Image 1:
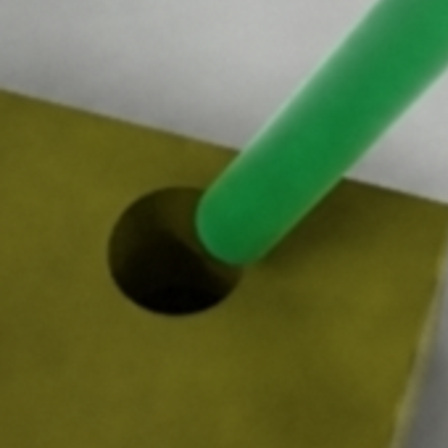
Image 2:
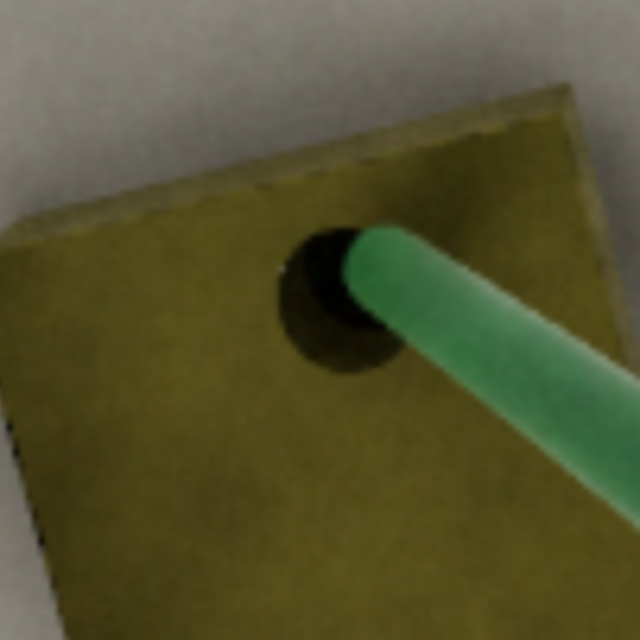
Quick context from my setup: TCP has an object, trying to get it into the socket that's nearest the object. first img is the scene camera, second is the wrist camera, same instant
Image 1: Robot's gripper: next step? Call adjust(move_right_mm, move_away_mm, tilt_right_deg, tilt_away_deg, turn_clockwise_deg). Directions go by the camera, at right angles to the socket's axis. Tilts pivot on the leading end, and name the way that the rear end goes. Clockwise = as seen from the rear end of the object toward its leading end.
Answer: adjust(-5.1, -1.0, -17, 11, 0)
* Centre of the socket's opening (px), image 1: (178, 249)
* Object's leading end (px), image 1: (236, 221)
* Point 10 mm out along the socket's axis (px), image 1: (178, 190)
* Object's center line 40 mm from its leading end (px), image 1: (400, 50)
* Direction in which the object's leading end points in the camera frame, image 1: [-0.36, 0.43, 0.83]
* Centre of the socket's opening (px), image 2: (347, 301)
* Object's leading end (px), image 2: (386, 269)
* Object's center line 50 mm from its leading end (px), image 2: (564, 403)
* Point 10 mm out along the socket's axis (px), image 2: (333, 324)
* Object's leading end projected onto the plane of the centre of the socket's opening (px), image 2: (390, 262)
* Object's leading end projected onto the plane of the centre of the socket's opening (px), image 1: (236, 240)
